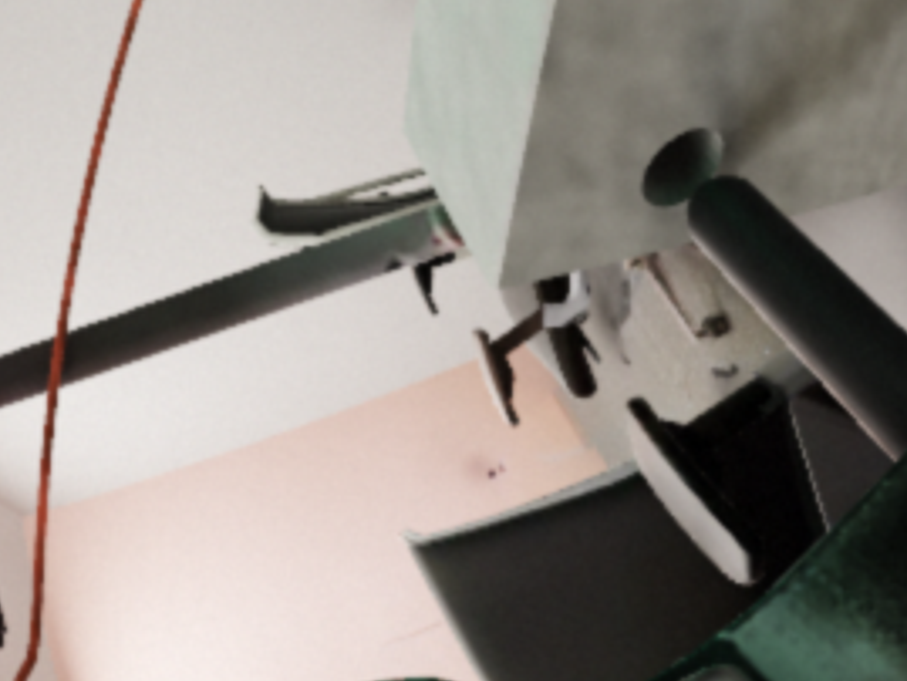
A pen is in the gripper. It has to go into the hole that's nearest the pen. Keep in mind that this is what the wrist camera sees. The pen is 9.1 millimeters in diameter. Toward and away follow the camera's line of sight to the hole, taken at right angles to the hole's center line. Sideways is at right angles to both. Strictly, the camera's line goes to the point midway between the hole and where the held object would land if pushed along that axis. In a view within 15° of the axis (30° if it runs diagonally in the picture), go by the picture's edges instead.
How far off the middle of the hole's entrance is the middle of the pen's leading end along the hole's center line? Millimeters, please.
2.6 mm

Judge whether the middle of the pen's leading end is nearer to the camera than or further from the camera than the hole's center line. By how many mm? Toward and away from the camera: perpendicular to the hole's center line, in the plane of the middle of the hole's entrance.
Further, 4.8 mm

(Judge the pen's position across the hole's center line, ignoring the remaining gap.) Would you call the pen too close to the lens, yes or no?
No

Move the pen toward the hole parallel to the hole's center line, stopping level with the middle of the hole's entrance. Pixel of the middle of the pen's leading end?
(699, 186)

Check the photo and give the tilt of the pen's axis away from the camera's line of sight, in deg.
53°

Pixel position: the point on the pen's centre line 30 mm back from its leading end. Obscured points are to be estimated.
(886, 380)

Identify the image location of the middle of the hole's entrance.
(683, 168)

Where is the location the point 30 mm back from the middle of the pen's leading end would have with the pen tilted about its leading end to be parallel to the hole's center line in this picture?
(888, 386)

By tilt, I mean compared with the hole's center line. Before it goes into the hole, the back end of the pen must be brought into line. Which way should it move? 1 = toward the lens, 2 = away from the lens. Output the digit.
2

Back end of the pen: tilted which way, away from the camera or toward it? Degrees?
Toward the camera, 4°
